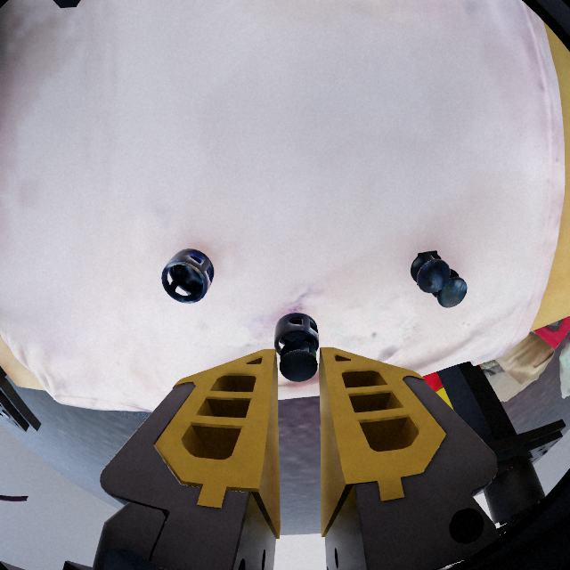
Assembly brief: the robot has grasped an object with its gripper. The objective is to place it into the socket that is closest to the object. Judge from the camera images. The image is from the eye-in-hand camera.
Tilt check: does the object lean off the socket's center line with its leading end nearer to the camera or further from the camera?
Further
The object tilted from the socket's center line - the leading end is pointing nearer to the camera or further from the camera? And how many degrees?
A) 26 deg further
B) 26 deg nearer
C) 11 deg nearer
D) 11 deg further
D
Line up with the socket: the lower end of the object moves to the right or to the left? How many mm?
0.4 mm left
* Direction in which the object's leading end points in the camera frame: [0.02, -0.34, 0.94]
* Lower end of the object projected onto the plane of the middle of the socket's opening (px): [298, 351]
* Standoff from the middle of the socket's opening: 1.9 mm
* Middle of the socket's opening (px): [296, 346]
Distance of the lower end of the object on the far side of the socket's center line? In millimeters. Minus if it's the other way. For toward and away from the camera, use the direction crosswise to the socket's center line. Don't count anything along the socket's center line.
2.6
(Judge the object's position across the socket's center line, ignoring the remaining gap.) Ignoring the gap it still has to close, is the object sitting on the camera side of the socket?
No
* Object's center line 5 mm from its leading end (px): [298, 363]
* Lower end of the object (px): [298, 355]
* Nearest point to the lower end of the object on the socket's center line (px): [296, 350]
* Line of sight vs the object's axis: 34 deg
